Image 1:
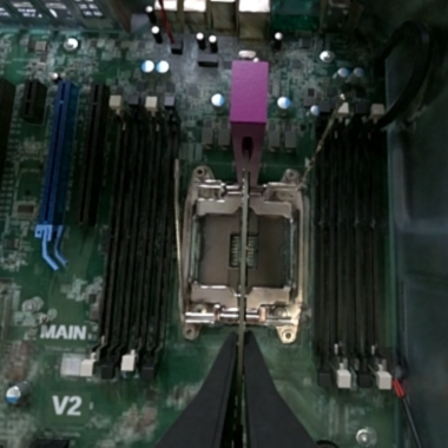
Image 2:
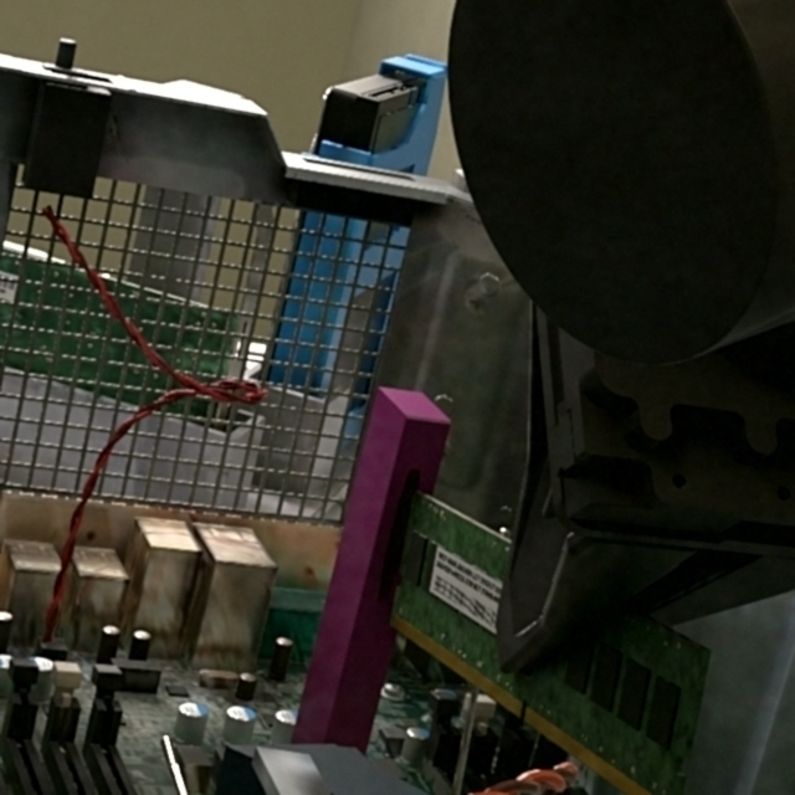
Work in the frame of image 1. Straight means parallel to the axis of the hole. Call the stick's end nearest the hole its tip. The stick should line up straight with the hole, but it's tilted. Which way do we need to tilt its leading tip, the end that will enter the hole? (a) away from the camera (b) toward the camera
b
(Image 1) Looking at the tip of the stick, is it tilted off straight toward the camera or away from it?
Away
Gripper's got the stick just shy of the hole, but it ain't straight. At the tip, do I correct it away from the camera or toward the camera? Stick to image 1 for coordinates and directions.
Toward
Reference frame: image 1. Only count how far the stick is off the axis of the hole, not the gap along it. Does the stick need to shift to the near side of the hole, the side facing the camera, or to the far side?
near
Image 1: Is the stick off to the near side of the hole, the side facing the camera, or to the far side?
far
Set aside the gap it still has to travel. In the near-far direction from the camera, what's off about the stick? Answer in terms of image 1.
It's too far from the camera.
